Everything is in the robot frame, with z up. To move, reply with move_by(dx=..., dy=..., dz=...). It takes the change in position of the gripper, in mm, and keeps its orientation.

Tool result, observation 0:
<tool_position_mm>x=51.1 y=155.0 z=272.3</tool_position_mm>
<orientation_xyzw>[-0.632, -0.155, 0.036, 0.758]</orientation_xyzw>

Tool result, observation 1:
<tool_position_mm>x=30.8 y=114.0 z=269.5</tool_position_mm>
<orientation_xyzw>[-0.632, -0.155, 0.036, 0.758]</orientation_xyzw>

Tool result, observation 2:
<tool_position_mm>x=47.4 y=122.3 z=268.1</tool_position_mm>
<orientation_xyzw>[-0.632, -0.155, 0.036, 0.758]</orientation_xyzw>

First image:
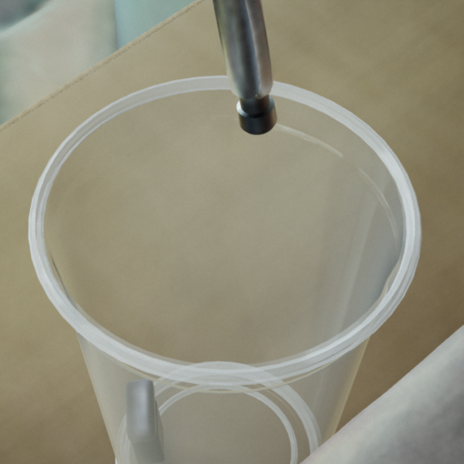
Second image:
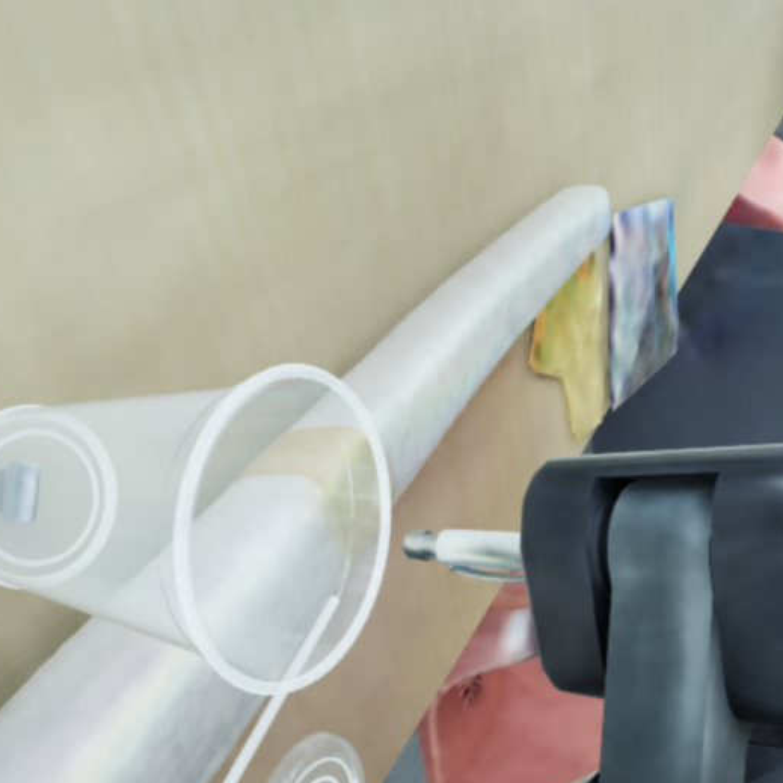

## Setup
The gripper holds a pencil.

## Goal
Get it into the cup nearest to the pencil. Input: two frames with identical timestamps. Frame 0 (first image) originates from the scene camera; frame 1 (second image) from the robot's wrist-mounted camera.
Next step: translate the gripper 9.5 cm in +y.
move_by(dx=0.0, dy=95.0, dz=0.0)
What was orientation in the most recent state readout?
[-0.632, -0.155, 0.036, 0.758]
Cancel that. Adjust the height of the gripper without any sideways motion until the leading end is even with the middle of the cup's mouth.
move_by(dx=0.0, dy=0.0, dz=-30.2)
